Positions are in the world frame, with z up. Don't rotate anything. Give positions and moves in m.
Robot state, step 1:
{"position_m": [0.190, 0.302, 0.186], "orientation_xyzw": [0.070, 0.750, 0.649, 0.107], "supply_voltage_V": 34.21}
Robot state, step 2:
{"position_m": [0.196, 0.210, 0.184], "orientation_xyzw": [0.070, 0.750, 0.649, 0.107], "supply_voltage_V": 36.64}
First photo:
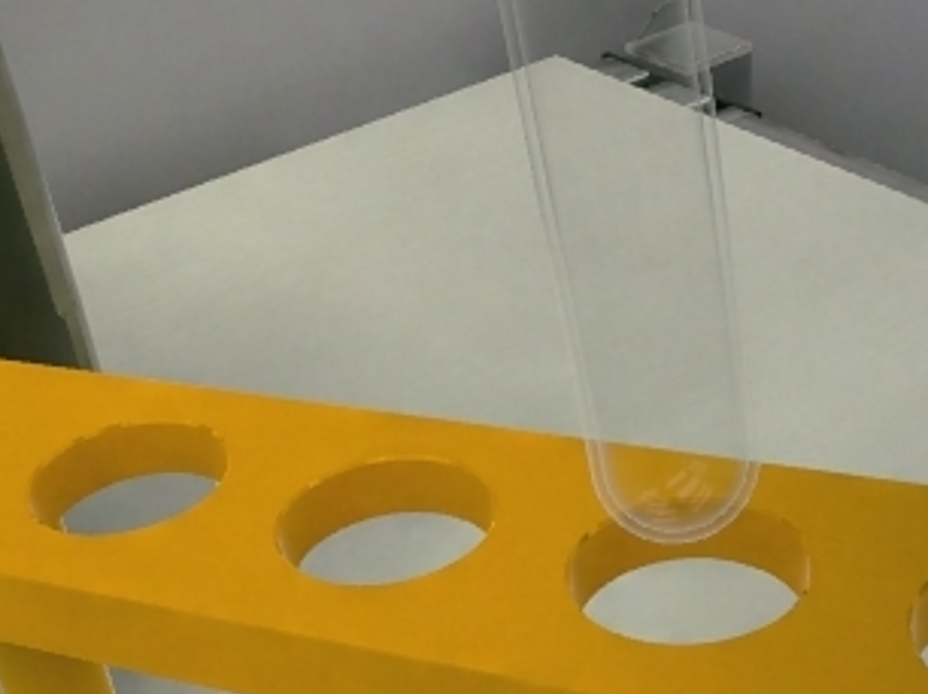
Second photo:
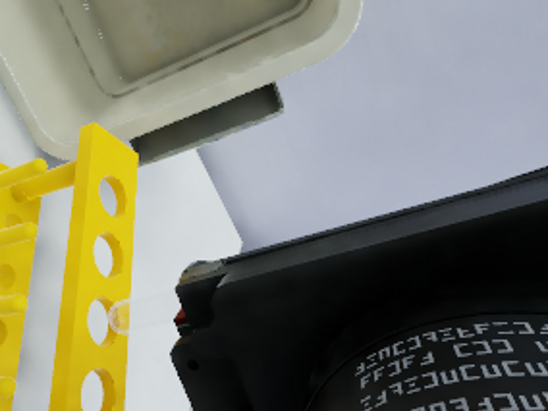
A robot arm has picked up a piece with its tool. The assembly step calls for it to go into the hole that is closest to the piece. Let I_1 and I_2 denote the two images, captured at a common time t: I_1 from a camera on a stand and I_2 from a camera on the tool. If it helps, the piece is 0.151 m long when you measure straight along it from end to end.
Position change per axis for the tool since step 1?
[0.006, -0.092, -0.002]
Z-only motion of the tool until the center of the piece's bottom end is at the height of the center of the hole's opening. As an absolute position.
[0.196, 0.210, 0.180]
